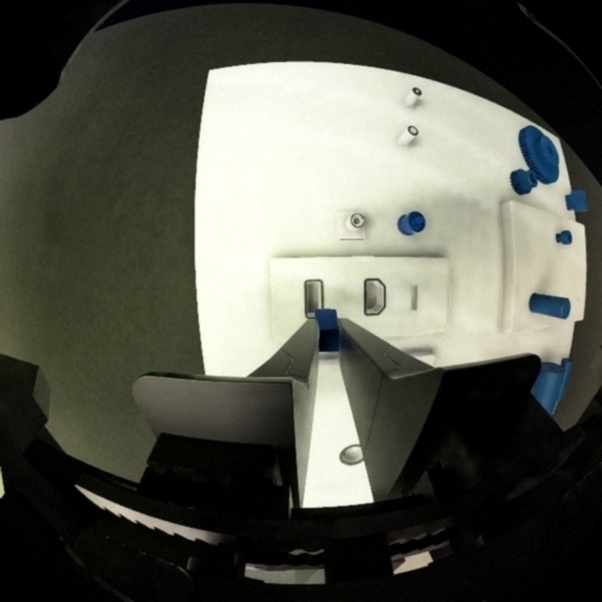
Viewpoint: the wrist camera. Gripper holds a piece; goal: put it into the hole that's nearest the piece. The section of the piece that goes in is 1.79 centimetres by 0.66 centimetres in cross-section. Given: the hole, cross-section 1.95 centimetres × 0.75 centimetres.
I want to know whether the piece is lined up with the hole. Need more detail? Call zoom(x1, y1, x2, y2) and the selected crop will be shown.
zoom(250, 250, 380, 380)
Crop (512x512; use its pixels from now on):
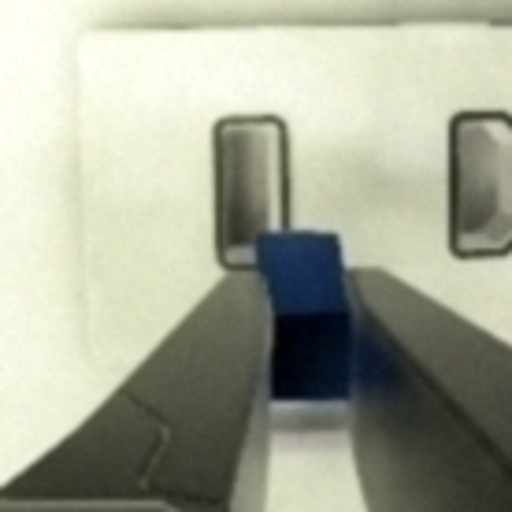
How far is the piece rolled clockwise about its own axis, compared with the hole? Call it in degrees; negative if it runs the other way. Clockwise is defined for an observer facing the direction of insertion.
1
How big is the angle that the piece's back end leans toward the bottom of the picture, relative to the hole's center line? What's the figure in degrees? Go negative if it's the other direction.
1
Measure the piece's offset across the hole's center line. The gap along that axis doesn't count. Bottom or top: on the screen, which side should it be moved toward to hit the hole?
top
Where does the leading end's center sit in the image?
(290, 299)
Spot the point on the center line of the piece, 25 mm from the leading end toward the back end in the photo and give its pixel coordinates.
(307, 355)
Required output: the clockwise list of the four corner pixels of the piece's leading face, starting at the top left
(264, 230), (316, 229), (315, 365), (264, 366)
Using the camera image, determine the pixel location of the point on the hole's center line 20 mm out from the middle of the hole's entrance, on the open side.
(264, 211)
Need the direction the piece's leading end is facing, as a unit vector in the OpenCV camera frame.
[0.02, -0.14, 0.99]
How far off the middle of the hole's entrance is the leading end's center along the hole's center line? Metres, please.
Hard to tell when looking along the axis: roughly 0.0200 to 0.0360 m. A side view would help.
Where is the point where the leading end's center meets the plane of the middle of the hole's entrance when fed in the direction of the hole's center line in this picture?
(272, 267)
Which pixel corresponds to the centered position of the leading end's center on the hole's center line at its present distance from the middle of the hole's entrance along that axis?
(266, 214)
